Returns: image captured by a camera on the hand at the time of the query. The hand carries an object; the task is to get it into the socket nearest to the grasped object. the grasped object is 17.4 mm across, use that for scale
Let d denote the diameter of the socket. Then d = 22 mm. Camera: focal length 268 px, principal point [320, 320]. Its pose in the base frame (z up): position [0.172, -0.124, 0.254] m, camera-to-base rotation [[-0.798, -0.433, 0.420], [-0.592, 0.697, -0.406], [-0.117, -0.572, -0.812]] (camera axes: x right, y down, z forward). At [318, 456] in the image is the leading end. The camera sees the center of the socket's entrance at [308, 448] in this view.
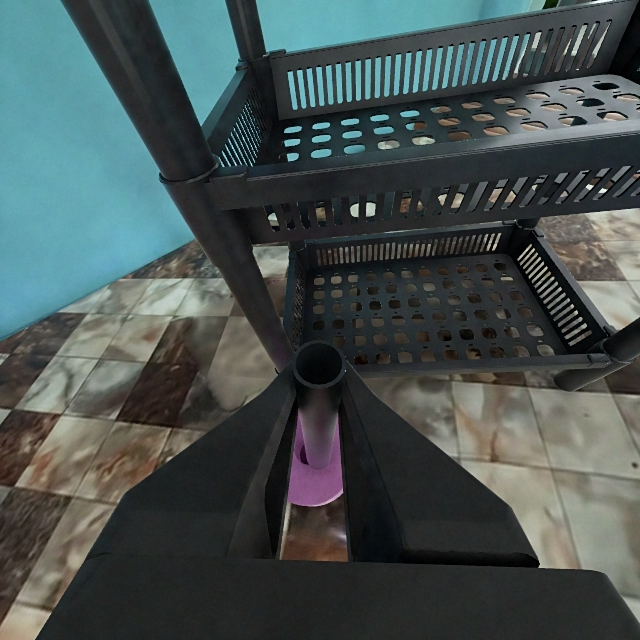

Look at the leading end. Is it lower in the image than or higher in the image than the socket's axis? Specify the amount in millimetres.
lower, 6.4 mm
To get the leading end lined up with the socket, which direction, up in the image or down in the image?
up
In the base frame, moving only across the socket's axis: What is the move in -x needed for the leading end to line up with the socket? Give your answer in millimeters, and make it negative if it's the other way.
-10.6
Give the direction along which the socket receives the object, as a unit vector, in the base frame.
[0.00, 0.00, -1.00]
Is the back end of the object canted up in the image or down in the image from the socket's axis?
up
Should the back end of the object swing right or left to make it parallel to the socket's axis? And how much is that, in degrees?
left, 7 deg
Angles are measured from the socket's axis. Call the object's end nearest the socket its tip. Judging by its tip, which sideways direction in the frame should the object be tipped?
Right
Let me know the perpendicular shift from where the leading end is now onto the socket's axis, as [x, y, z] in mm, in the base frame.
[10.6, -0.1, 0.0]
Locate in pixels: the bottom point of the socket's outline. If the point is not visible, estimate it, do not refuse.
[308, 464]
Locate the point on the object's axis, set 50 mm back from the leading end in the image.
[318, 438]
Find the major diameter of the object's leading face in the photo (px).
26 px
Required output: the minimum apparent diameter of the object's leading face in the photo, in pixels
24 px
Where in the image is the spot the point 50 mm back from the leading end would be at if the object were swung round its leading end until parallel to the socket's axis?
[308, 443]
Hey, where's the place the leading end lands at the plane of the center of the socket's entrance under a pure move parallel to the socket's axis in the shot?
[319, 457]
